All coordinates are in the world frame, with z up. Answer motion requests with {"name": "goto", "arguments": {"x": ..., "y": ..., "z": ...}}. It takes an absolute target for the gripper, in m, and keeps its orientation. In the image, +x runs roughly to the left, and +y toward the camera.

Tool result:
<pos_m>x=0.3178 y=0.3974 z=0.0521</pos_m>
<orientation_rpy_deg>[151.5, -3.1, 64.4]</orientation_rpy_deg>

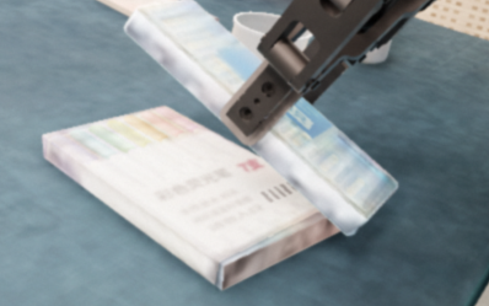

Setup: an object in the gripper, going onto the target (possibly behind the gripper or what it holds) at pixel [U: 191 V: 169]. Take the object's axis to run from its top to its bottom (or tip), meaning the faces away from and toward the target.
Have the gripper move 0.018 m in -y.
{"name": "goto", "arguments": {"x": 0.3178, "y": 0.3794, "z": 0.0521}}
